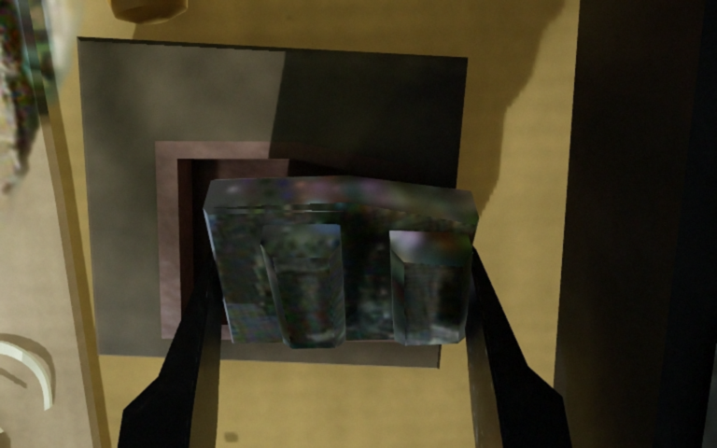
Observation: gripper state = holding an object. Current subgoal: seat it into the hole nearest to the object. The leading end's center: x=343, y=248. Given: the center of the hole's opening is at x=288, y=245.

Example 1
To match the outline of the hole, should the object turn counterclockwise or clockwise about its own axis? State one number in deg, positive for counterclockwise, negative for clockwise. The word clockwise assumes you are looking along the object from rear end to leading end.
-2
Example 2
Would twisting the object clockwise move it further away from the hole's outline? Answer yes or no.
No
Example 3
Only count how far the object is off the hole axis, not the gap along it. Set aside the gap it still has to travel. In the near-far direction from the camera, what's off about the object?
It's too near the camera.
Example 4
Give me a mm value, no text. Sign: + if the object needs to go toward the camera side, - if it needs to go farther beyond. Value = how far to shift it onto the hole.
-5.7
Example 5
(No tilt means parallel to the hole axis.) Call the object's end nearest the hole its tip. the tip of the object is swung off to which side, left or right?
left
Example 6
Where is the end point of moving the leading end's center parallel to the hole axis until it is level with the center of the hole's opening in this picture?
x=343, y=236
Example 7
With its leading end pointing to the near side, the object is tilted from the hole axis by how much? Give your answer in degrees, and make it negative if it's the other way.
27
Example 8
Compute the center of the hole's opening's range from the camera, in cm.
13.7 cm
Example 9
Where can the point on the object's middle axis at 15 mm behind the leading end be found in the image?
x=343, y=298
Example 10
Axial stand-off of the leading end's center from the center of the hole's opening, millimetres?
10.7 mm
